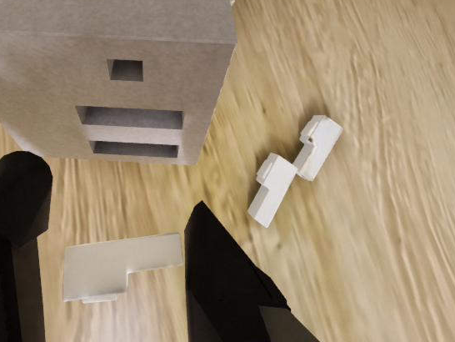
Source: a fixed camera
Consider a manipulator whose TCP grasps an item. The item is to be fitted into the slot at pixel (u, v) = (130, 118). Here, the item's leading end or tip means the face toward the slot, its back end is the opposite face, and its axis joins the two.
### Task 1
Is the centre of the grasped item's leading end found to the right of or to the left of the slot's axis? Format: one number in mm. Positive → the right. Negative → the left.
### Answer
1.7

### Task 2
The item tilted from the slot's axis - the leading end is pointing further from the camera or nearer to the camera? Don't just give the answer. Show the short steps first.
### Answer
If it were straight, the item would be seen about 82° from end-on
It's seen about 91° from end-on
Its back end leans 91 - 82 = 9° further from the camera, so its leading end points nearer to the camera
=> nearer

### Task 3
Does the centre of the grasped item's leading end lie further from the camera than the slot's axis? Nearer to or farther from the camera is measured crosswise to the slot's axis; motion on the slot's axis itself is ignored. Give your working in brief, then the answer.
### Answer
Leading end at (124, 239), slot at (130, 118)
Gap along the axis ≈ 23.3 mm
Pushed straight in, it lands at (134, 143)
Its miss has a component of 24.5 px further from the camera
Scale that way ≈ 1.61 px/mm
Offset = 24.5 / 1.61 = 15.2 mm
=> yes

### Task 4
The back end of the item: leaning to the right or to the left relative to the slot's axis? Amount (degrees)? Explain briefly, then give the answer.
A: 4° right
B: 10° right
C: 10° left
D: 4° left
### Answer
Leading end at (124, 239)
10 mm back along its center line: (126, 294)
If it were straight, that would be at (118, 295)
The difference has a component of 8.1 px to the right
At about 4.63 px/mm, that's 8.1 / 4.63 = 1.7 mm
Its back end leans asin(1.7 / 10) = 10° that way, so its leading end points to the left
=> B

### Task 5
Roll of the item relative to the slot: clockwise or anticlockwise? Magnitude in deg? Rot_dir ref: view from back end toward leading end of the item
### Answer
1° clockwise

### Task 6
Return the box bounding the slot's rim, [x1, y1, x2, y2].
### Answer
[74, 105, 185, 129]

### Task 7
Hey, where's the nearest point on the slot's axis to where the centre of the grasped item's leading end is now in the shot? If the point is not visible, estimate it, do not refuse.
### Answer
(117, 226)
